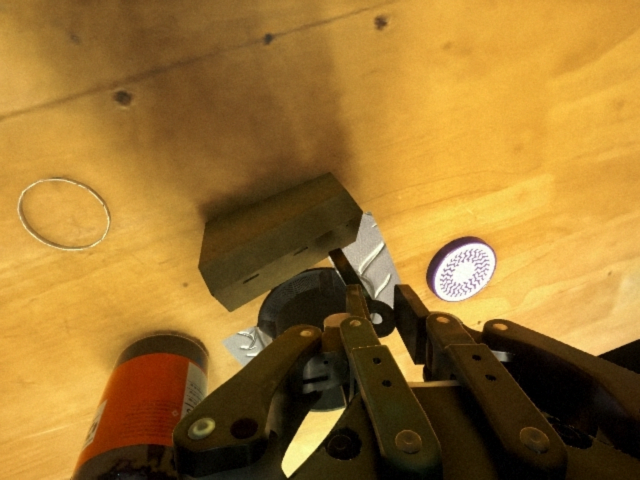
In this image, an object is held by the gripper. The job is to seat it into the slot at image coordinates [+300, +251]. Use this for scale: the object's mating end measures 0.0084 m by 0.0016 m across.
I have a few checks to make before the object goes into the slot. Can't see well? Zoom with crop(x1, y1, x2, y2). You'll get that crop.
crop(260, 200, 370, 310)
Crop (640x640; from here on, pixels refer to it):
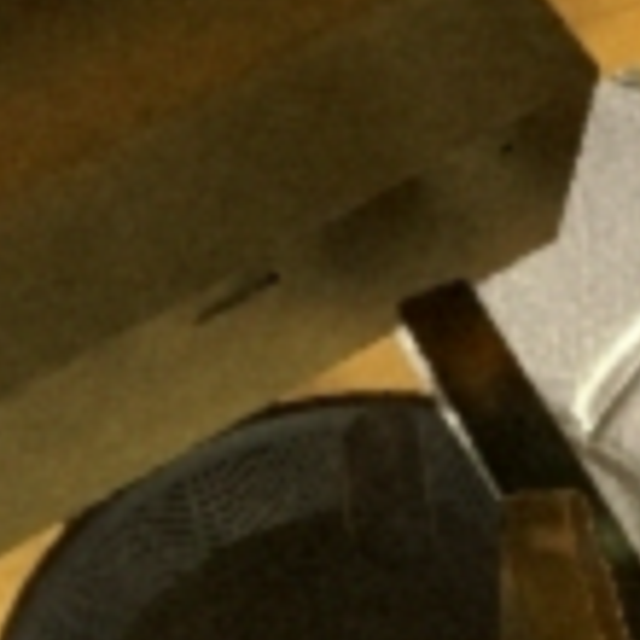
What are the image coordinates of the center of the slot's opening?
(238, 296)
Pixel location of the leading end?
(430, 289)
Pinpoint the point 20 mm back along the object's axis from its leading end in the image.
(525, 443)
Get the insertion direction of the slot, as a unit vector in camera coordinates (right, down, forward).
[-0.52, -0.78, 0.35]
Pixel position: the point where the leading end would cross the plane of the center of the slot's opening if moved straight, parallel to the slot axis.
(380, 216)
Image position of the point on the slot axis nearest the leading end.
(286, 372)
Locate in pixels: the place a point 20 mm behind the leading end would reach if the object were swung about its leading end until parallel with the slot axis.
(540, 450)
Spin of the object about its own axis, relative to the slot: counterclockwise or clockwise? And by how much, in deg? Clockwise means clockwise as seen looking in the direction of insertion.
Hard to tell from this view: probably between 30° clockwise and 3° counterclockwise. I'd look again from closer, or from another side.
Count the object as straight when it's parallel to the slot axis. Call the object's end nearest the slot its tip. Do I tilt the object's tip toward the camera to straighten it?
Yes.
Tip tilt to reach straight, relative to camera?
12° toward the camera.
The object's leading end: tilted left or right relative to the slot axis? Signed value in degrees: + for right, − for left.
3
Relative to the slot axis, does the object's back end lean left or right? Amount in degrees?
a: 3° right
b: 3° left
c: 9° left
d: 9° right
b
